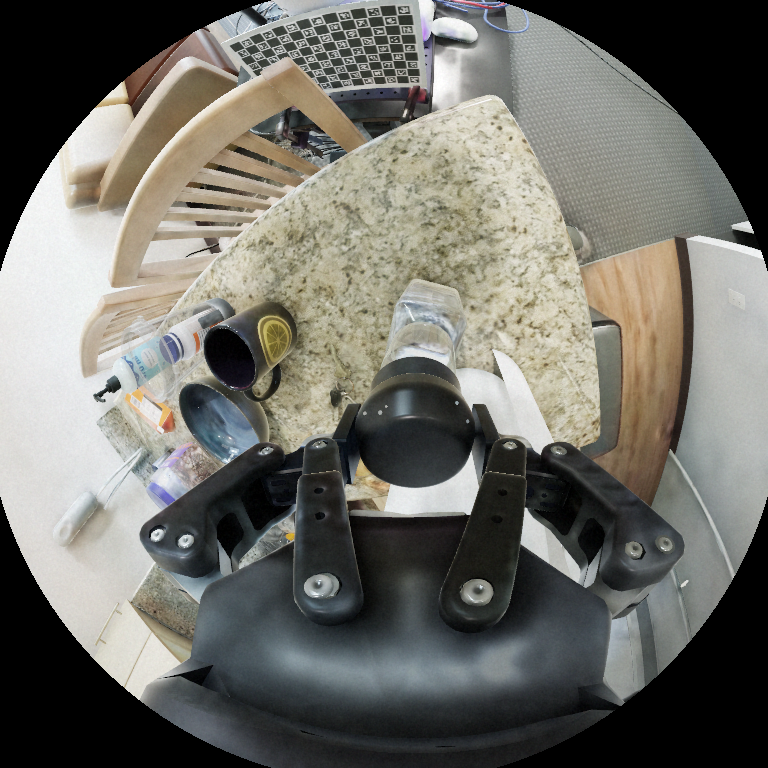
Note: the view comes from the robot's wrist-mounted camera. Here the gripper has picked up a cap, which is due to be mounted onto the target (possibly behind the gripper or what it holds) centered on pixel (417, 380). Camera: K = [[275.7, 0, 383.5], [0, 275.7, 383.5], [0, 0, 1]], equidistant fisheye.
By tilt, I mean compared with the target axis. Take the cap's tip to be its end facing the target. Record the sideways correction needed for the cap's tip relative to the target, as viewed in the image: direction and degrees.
Right, 6°

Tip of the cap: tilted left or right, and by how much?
Left by 6°

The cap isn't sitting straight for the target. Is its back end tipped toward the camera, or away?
Away

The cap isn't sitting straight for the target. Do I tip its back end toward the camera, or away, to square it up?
Toward

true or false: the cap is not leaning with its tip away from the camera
true
